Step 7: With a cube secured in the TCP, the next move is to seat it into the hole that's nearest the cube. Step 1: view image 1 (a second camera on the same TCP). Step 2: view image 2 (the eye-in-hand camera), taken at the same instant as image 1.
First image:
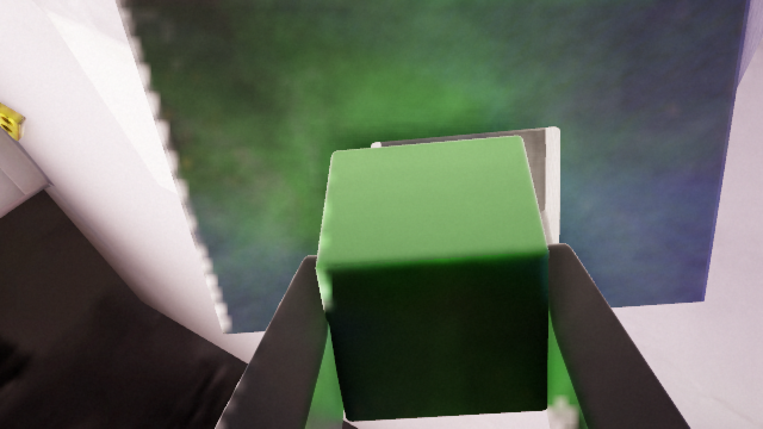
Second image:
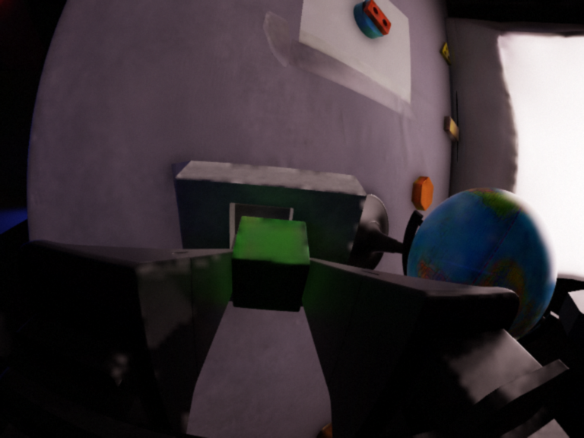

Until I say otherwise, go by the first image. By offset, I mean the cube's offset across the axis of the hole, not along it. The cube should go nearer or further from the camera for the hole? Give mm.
Further, 2.4 mm.

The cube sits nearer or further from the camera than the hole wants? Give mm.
Nearer, 2.4 mm.

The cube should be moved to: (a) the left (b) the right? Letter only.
b

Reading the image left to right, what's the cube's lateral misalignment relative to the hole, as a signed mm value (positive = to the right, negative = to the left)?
-5.6 mm

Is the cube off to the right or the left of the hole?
It's off to the left.

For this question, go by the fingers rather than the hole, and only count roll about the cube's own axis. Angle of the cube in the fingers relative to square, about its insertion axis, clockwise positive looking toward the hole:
-1.8°

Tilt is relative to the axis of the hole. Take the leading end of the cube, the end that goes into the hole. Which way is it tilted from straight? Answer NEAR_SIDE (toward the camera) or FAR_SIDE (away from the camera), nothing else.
FAR_SIDE
